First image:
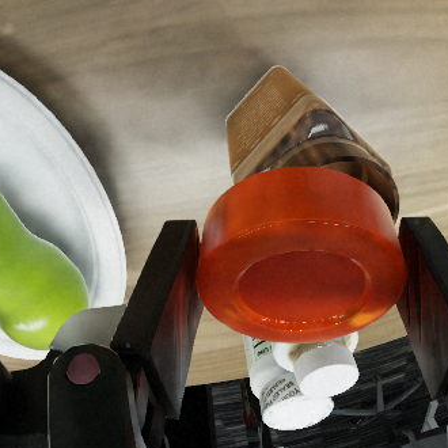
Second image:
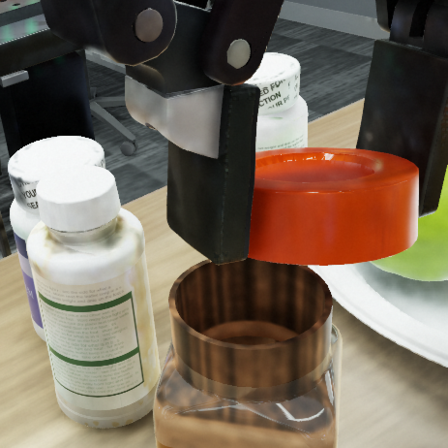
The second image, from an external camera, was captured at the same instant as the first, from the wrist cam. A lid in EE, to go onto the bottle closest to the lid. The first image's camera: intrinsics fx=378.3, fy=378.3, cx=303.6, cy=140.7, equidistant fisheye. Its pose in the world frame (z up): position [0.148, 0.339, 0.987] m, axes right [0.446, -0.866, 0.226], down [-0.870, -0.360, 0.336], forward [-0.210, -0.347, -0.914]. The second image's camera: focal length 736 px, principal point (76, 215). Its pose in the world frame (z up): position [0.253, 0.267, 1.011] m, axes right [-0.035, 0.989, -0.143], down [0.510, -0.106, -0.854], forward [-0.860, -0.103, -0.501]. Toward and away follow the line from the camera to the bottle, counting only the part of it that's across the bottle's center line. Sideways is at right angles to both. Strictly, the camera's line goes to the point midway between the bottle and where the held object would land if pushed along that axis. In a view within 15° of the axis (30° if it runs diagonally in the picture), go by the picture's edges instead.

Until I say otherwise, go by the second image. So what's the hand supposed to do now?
Swing the lid's rear end 15° toward the camera, pivoting on its leading end. Move the lid 1.38 cm left and 0.58 cm toward the camera. Then slide it straight on.
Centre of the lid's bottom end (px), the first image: (299, 243)
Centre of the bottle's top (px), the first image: (339, 218)
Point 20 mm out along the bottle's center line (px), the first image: (365, 261)
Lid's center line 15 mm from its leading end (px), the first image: (303, 295)
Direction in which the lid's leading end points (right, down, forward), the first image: [-0.06, -0.52, 0.85]
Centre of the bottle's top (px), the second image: (247, 296)
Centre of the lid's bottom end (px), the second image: (309, 231)
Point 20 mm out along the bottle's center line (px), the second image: (245, 224)
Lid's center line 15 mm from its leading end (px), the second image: (309, 167)
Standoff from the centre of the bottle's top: 1.43 cm
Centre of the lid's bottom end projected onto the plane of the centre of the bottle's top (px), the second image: (308, 282)
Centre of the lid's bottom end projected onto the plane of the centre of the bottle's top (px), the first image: (287, 212)
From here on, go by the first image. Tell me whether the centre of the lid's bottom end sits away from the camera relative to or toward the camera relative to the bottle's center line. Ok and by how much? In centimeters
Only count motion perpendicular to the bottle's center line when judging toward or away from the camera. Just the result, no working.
Toward, 0.92 cm
